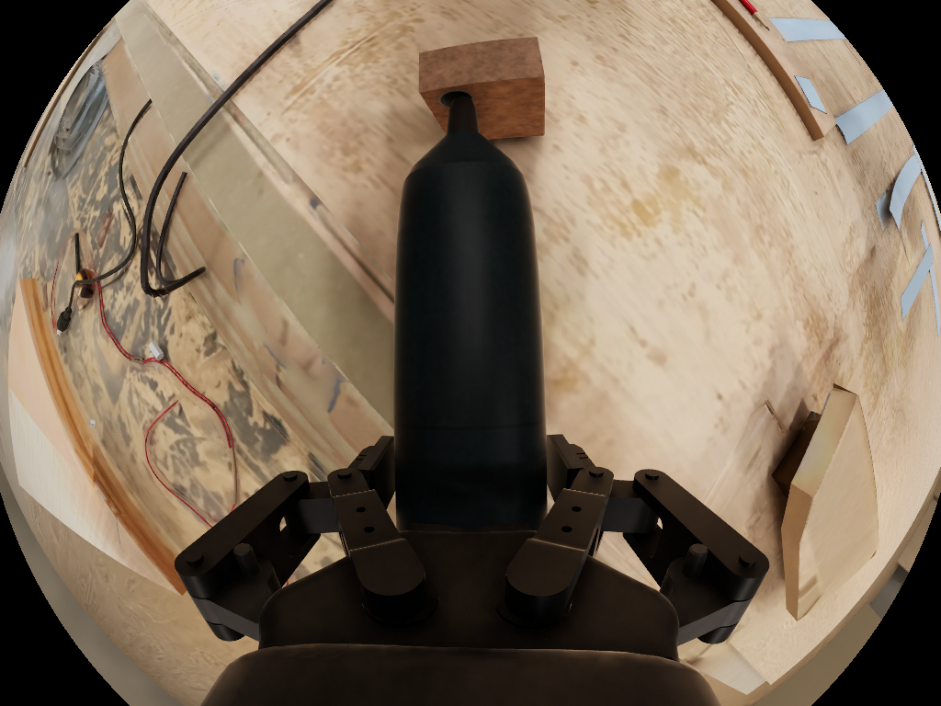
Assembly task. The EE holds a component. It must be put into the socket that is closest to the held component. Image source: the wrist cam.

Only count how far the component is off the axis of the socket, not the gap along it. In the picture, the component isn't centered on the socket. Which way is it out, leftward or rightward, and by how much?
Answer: Rightward, 3 mm

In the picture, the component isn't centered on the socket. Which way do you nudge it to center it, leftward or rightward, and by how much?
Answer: Leftward, 3 mm

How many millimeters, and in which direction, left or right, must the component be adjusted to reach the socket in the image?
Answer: 3 mm, left

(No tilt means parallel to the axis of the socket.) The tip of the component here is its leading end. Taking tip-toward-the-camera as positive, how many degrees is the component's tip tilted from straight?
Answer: -14 degrees

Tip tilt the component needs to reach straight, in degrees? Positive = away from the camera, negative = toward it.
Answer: -14°
